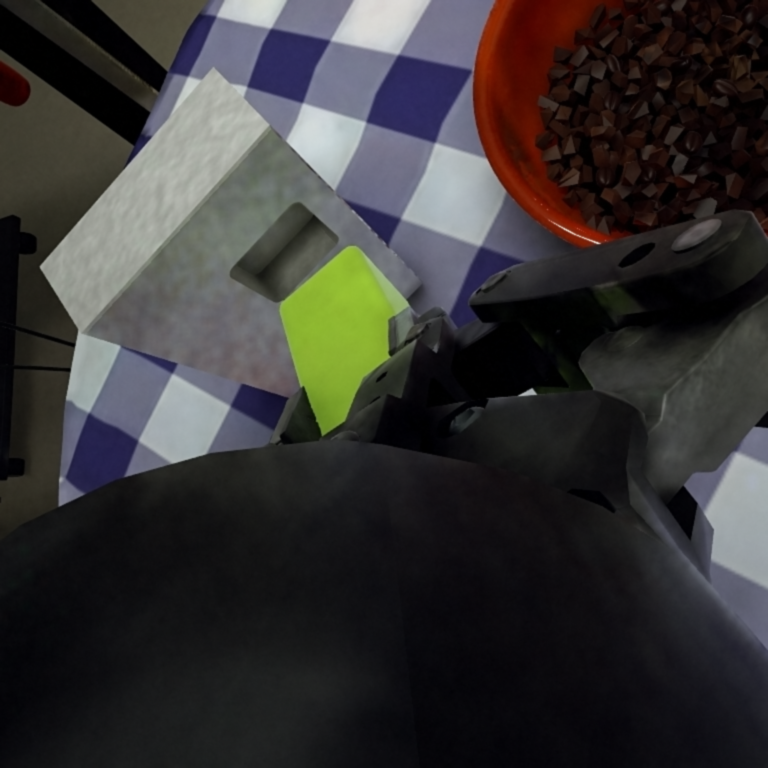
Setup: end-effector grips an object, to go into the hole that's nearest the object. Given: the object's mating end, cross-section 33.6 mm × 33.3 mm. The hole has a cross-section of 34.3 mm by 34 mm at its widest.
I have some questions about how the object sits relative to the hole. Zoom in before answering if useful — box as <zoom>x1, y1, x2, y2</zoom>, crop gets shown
<zoom>180, 110, 530, 460</zoom>
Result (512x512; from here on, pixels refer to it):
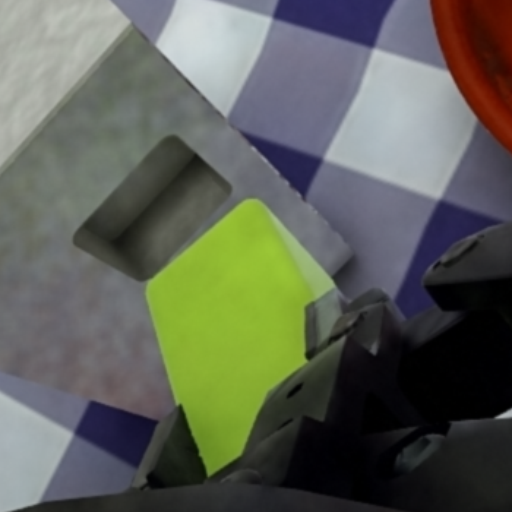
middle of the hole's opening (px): (156, 213)
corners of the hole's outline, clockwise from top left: (170, 129), (236, 189), (144, 285), (65, 241)
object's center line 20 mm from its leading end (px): (260, 330)
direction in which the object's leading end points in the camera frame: [-0.27, -0.60, 0.76]
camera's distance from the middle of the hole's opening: 23.1 cm
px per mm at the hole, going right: 4.2
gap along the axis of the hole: 28.3 mm
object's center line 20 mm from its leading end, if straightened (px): (291, 342)
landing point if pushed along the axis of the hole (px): (172, 206)

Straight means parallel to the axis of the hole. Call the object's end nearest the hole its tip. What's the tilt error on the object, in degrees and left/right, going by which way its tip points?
10° right

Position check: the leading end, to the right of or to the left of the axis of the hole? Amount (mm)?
4.0 mm right

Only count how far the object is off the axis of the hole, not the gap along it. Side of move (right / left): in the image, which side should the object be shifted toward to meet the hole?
Left

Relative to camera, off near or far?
Far

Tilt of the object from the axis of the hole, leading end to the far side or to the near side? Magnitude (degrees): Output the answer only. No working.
28° to the far side

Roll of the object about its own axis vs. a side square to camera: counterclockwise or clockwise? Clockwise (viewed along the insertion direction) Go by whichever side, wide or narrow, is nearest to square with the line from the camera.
counterclockwise
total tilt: 30°
